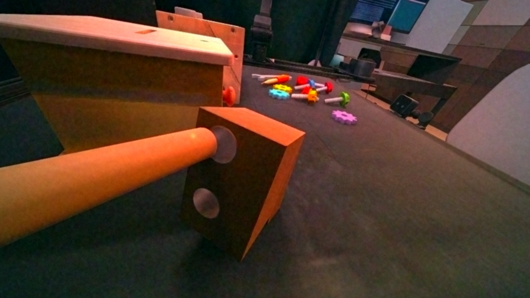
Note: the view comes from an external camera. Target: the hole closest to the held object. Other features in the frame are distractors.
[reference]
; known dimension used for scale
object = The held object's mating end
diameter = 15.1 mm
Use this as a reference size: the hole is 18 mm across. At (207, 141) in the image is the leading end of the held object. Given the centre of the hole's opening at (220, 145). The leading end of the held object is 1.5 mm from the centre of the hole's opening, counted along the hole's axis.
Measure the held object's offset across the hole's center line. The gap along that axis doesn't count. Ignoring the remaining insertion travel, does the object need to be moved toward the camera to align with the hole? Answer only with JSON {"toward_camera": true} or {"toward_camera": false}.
{"toward_camera": true}

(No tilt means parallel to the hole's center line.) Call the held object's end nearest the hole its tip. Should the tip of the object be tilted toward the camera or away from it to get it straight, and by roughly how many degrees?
Away from the camera, 3°

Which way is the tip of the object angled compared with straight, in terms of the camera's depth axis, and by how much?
Toward the camera, 3°
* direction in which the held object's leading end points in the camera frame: [0.42, -0.27, 0.87]
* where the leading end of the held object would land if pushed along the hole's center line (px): (209, 141)
